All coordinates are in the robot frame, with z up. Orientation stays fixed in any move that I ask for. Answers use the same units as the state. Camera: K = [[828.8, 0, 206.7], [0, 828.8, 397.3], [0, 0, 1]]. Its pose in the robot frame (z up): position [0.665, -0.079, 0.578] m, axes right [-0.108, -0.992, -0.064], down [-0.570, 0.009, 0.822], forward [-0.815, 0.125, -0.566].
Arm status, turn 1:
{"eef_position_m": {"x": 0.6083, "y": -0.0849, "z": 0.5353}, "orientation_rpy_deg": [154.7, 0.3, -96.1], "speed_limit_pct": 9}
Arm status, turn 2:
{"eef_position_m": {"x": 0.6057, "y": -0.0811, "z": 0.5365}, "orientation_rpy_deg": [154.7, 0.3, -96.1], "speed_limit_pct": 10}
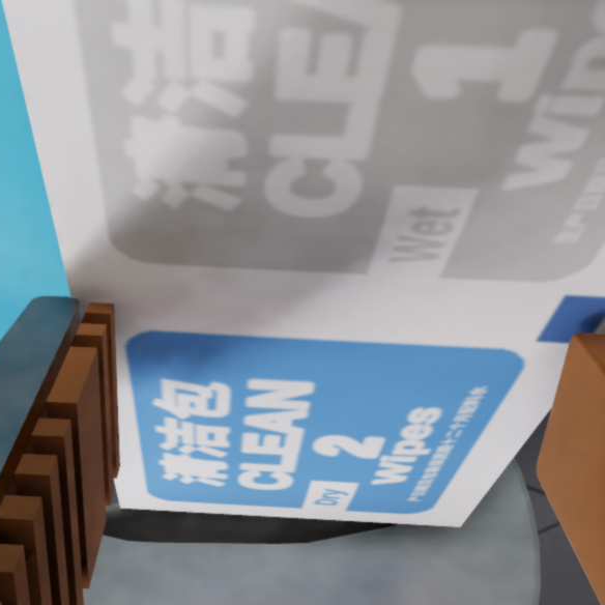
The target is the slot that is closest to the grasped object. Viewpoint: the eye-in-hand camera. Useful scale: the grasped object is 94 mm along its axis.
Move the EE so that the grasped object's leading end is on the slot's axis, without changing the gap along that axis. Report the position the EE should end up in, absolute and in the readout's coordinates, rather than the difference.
{"x": 0.6057, "y": -0.0709, "z": 0.5342}
